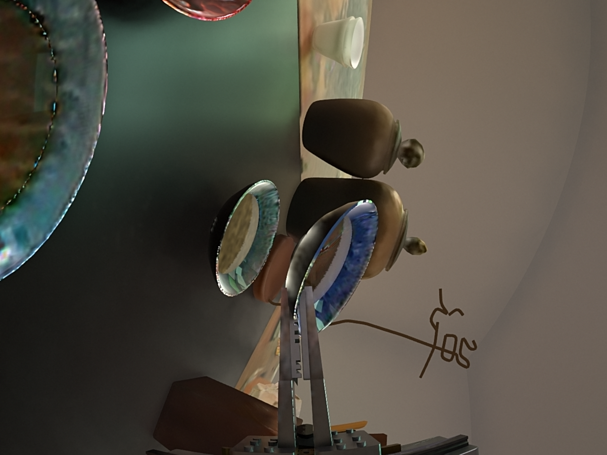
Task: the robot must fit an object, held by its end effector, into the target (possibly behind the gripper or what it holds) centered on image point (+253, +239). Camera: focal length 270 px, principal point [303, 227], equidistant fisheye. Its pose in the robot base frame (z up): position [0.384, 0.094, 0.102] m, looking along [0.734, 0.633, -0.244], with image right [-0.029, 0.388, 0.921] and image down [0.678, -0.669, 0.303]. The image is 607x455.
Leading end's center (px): [305, 253]
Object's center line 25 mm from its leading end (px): [340, 271]
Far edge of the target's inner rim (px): [271, 246]
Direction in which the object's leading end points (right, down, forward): [-0.78, -0.36, 0.50]
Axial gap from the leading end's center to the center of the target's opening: 41.4 mm
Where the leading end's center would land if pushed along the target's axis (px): [246, 231]
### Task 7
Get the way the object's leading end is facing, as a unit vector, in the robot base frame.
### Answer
[0.15, 0.26, -0.95]
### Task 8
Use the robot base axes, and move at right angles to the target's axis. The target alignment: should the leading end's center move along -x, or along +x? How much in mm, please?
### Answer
+x, 14.1 mm
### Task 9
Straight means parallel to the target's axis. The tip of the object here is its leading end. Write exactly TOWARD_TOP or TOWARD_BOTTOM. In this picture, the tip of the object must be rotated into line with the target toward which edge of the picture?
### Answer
TOWARD_BOTTOM
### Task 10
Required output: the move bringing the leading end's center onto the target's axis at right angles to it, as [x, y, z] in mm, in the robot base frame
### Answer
[14.1, 5.6, 0.0]
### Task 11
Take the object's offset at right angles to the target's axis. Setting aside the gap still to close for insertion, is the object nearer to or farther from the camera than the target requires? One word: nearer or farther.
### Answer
nearer
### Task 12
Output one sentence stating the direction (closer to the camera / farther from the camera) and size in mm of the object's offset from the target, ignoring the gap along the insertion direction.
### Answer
The object is 14.8 mm closer to the camera.
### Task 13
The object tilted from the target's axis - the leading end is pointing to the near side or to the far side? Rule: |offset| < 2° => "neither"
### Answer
Far side
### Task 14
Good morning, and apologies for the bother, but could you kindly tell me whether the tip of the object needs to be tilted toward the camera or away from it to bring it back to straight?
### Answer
Toward
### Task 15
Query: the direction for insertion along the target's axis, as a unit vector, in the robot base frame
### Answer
[0.00, 0.00, -1.00]
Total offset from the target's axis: 15.2 mm
